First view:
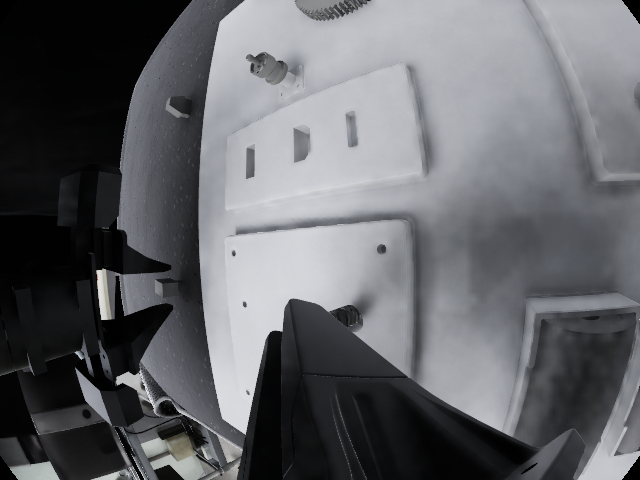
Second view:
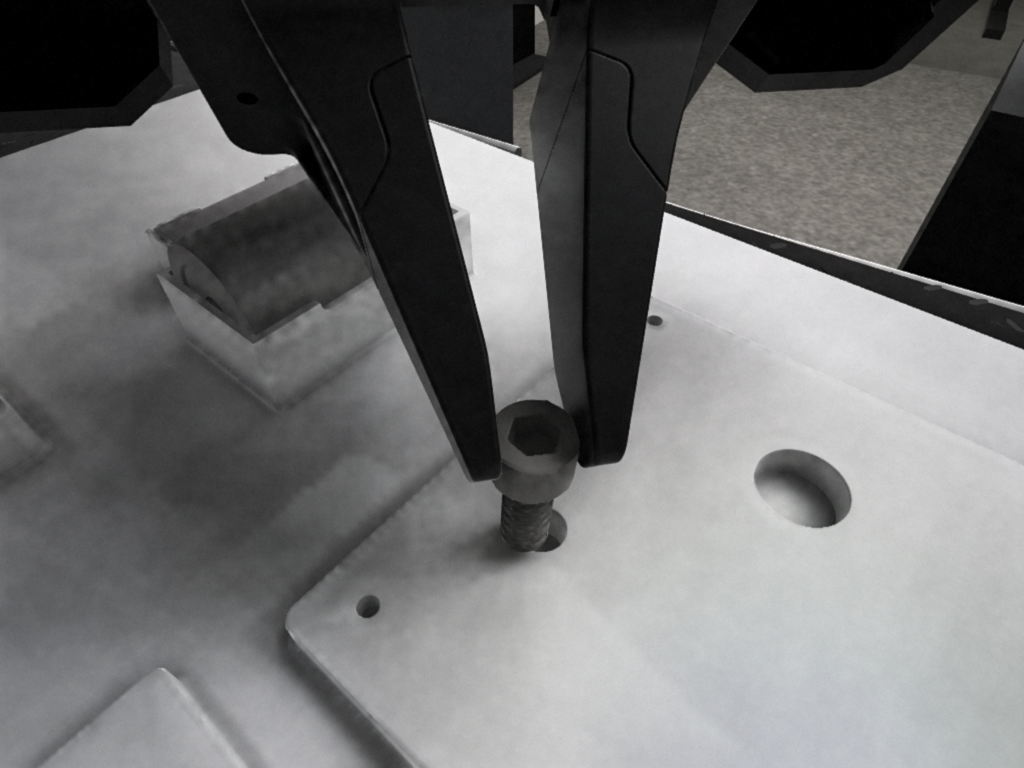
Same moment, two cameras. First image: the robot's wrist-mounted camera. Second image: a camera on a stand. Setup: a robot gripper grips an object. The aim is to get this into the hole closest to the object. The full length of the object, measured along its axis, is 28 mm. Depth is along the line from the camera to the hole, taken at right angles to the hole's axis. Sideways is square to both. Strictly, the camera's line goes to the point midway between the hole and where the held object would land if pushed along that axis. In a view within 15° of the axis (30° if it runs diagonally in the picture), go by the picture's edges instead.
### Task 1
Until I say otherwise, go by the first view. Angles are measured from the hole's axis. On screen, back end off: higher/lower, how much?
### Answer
Higher, 2°
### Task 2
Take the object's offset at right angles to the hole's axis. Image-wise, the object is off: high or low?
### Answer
High
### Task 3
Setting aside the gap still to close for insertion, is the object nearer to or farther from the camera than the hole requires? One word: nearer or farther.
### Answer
nearer
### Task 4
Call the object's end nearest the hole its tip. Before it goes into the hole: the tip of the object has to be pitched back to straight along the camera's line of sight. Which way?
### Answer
Away from the lens
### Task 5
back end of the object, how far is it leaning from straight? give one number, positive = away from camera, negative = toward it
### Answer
+3°
